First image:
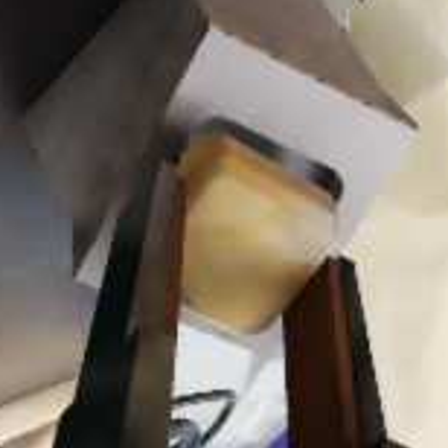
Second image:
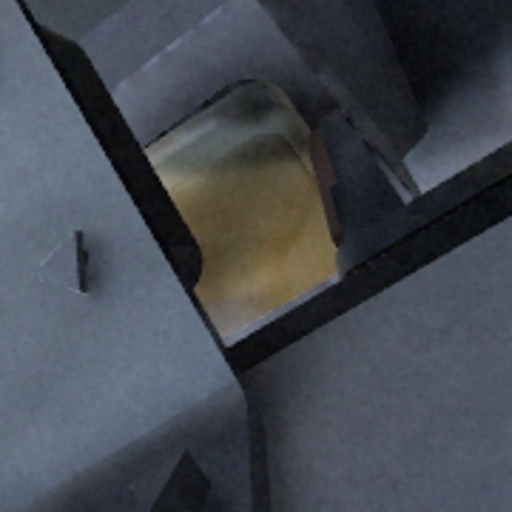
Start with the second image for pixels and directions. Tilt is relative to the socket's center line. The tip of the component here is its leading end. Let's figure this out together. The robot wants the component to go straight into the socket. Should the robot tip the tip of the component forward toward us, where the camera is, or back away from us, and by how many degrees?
Forward toward us, 3 degrees.
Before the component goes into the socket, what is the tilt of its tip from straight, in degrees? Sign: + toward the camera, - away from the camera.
-3°
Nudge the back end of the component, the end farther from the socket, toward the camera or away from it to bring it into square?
Away from it
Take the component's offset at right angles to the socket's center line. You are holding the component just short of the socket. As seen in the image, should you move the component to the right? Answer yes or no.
No
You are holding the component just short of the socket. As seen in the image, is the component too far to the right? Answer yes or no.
Yes
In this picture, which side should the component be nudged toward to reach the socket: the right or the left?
It should be nudged toward the left.
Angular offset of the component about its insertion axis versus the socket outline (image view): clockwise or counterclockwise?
clockwise
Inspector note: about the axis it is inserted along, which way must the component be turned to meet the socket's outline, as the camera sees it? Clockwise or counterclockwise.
counterclockwise
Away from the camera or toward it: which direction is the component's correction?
Away from the camera.
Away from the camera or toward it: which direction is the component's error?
Toward the camera.
